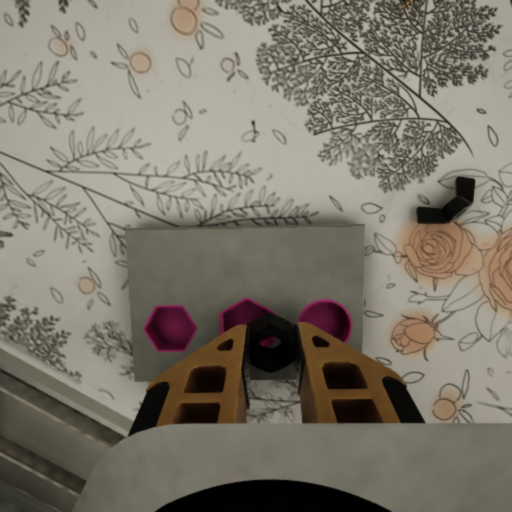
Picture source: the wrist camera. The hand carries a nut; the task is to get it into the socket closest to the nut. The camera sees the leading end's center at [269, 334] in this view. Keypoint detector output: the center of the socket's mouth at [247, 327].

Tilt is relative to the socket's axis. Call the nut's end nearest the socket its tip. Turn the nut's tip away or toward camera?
away
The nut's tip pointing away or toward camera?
toward
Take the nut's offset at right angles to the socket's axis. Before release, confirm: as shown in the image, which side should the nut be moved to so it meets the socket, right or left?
Left
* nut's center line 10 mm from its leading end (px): [270, 349]
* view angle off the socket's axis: 19°
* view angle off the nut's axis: 31°
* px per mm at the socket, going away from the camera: 2.4
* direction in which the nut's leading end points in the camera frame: [0.01, -0.30, 0.95]
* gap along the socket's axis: 9.4 mm
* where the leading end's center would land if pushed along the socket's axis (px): [268, 326]
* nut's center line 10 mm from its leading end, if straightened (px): [270, 344]
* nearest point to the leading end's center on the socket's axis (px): [246, 335]
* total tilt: 11°
